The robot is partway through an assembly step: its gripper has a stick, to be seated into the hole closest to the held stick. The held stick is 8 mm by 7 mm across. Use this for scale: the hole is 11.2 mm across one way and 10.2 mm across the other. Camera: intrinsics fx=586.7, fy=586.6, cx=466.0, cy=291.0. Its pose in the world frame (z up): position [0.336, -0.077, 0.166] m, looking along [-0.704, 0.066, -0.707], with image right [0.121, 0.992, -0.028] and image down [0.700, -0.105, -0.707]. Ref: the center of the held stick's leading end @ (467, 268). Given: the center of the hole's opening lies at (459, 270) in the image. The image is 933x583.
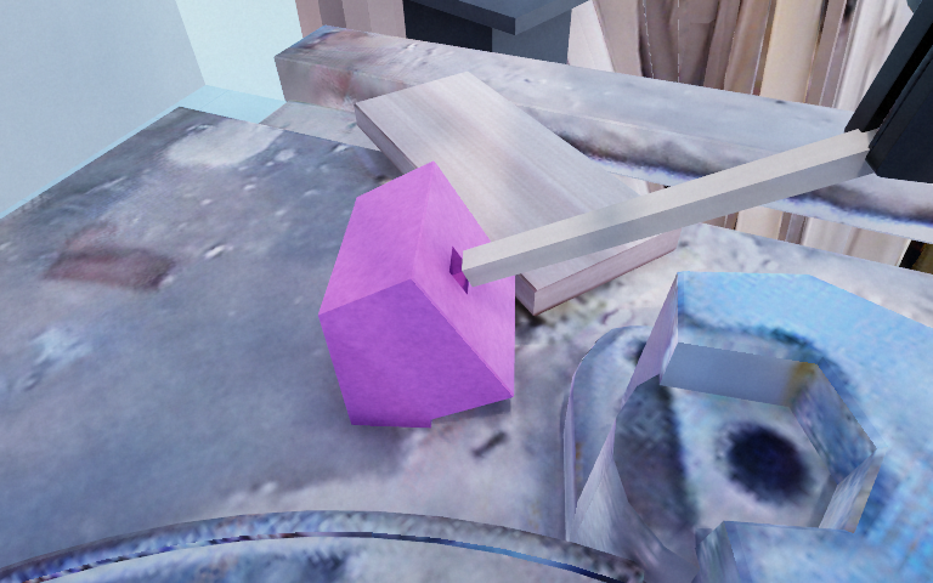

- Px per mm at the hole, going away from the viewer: 1.4
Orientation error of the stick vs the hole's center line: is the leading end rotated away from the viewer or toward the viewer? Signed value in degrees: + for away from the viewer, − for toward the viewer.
-4
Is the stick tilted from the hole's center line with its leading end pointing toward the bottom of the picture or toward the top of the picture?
Up
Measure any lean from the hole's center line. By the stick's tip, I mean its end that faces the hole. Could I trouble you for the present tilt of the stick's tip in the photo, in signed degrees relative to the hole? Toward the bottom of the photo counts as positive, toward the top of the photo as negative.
-4°
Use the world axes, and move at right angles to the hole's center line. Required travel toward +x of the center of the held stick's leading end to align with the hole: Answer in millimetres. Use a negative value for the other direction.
-3.9
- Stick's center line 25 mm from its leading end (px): (553, 243)
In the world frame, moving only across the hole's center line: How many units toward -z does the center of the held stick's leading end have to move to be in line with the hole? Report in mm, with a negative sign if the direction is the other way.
2.3
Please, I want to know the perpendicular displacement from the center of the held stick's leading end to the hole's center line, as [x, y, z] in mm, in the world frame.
[-3.9, 2.0, -2.3]
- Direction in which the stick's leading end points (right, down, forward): [-0.91, 0.26, 0.33]
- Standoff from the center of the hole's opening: 4.5 mm
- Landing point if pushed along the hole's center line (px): (454, 274)
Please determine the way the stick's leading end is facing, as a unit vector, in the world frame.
[-0.16, -0.91, -0.39]
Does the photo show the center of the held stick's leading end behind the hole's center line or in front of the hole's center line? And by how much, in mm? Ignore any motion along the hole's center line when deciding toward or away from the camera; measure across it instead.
5.0 mm in front
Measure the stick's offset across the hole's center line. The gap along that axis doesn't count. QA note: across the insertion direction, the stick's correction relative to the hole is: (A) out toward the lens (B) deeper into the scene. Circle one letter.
B
